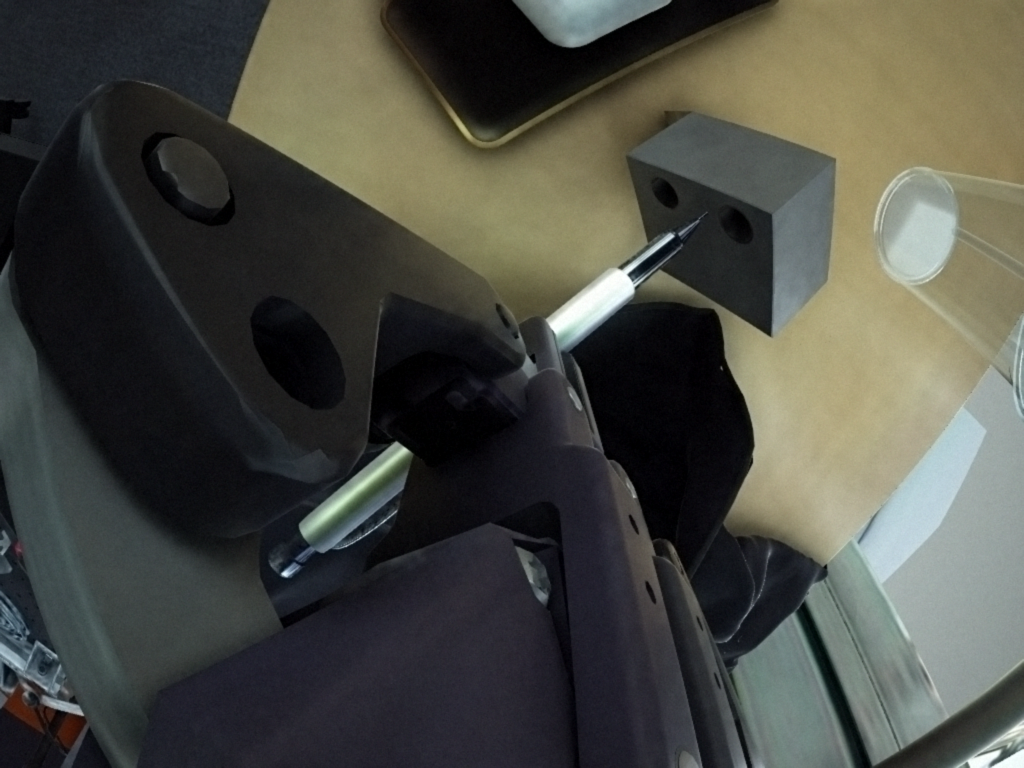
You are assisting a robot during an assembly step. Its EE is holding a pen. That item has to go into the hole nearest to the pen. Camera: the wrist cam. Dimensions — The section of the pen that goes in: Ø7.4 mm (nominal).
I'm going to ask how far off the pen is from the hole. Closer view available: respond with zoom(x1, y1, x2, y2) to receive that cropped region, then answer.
zoom(620, 140, 790, 310)
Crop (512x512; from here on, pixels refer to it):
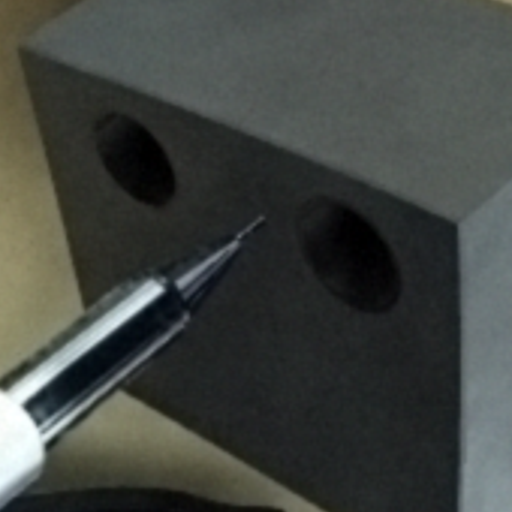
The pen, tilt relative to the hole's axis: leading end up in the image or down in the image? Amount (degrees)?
up, 1°
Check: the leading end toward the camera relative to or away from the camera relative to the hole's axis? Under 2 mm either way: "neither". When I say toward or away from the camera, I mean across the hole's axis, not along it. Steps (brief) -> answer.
Leading end at (261, 221), hole at (347, 255)
Gap along the axis ≈ 2.4 mm
Pushed straight in, it lands at (276, 208)
Its miss has a component of 25.7 px away from the camera
Scale that way ≈ 6.12 px/mm
Offset = 25.7 / 6.12 = 4.2 mm
Answer: away
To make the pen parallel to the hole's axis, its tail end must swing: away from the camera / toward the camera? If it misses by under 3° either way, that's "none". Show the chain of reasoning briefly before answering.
Leading end at (261, 221)
30 mm back along its center line: (45, 398)
If it were straight, that would be at (39, 397)
The difference has a component of 3.7 px toward the camera
At about 4.8 px/mm, that's 3.7 / 4.8 = 0.8 mm
Its tail end leans asin(0.8 / 30) = 2° that way, so its leading end points away from the camera
Answer: none
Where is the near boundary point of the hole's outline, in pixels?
(376, 233)
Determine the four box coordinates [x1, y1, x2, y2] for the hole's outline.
[300, 201, 395, 307]
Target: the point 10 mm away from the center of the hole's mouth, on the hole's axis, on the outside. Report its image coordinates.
(280, 311)
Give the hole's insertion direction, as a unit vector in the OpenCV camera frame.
[0.77, -0.62, 0.11]
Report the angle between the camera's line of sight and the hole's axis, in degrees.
53°
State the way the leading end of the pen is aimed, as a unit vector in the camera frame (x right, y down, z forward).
[0.76, -0.63, 0.13]
